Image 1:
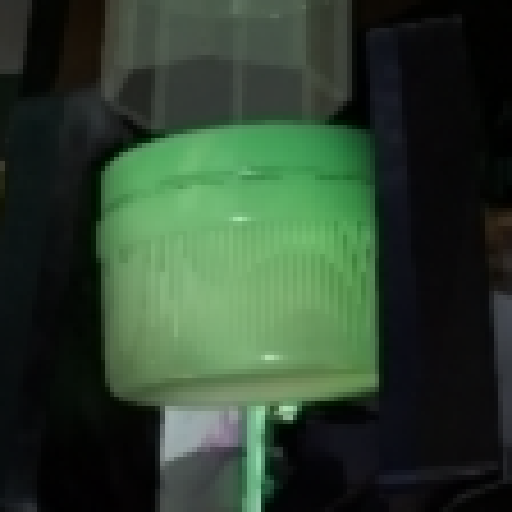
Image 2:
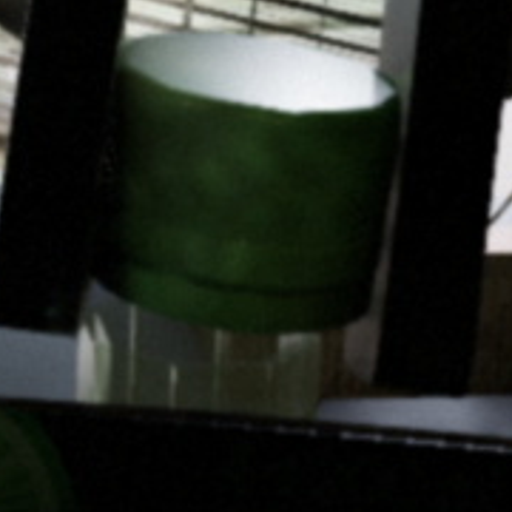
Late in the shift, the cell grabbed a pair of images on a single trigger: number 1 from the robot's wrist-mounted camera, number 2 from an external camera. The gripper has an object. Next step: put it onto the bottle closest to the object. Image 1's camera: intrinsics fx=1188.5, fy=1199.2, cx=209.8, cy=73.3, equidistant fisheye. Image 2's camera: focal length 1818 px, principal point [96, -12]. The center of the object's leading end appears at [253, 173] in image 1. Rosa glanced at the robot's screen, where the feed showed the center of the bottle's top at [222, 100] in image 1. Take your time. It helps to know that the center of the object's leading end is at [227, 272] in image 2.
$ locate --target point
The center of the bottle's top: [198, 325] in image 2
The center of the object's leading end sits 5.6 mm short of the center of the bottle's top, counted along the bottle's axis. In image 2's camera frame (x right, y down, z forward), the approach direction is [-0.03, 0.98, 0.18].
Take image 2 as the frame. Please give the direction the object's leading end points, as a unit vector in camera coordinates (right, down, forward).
[-0.12, 0.97, 0.22]
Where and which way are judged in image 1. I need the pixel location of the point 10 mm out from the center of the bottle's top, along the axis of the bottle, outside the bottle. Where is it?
[216, 218]
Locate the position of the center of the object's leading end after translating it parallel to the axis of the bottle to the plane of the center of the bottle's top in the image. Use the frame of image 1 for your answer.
[256, 108]
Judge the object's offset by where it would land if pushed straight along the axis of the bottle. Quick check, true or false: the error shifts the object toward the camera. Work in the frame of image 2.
True
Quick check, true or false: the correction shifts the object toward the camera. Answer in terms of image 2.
False
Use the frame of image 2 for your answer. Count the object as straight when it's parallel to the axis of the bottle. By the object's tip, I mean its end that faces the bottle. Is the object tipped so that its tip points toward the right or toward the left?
Its tip points toward the left.
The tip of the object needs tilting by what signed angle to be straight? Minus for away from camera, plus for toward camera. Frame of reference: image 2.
+2°
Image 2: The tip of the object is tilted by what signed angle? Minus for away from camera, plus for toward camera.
-2°
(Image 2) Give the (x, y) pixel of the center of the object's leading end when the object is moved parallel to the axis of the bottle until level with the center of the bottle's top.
[224, 336]
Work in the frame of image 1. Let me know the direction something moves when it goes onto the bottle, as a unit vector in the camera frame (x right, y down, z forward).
[0.05, -0.92, 0.38]
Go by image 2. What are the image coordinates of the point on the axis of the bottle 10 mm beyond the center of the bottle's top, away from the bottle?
[203, 212]
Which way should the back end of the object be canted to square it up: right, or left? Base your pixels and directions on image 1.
It should be canted left.
